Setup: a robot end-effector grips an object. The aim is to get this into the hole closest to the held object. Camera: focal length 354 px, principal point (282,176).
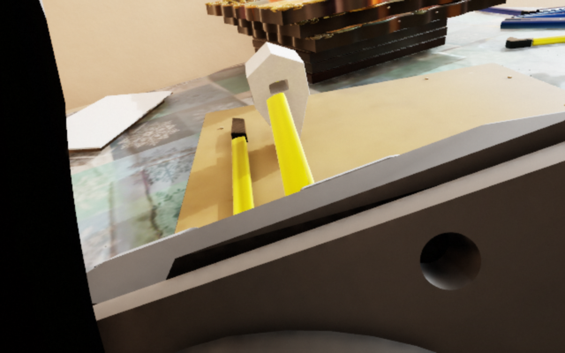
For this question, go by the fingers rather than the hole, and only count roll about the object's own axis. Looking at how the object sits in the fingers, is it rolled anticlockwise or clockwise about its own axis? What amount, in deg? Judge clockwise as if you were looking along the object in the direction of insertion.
5 degrees anticlockwise

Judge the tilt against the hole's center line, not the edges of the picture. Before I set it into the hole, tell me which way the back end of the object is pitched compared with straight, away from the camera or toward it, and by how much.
Away from the camera by 7°

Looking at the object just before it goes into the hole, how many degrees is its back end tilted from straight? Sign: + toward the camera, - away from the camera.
-7°

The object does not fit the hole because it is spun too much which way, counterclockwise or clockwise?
counterclockwise

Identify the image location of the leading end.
(276,99)

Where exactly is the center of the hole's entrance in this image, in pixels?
(279,86)

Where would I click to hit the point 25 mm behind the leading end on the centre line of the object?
(280,116)

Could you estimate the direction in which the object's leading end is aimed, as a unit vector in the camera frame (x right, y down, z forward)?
[-0.12, -0.60, 0.79]

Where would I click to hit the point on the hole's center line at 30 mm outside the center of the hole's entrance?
(283,99)

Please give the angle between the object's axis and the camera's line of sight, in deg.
26

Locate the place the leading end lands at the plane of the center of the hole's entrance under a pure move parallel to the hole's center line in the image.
(273,89)

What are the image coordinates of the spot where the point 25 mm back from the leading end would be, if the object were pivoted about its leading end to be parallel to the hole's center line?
(280,112)
